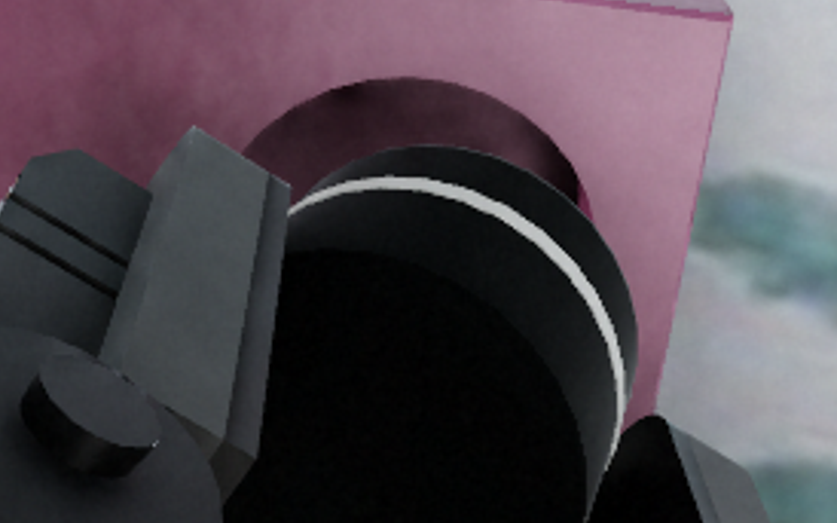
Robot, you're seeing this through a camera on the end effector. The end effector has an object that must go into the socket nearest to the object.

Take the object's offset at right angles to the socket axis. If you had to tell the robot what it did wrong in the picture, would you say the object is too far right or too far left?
I'd say it's too far right.

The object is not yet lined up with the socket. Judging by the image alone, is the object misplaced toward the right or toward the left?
Toward the right

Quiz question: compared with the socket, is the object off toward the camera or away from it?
Away from it

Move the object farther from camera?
No

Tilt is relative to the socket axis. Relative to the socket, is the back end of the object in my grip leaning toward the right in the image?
No
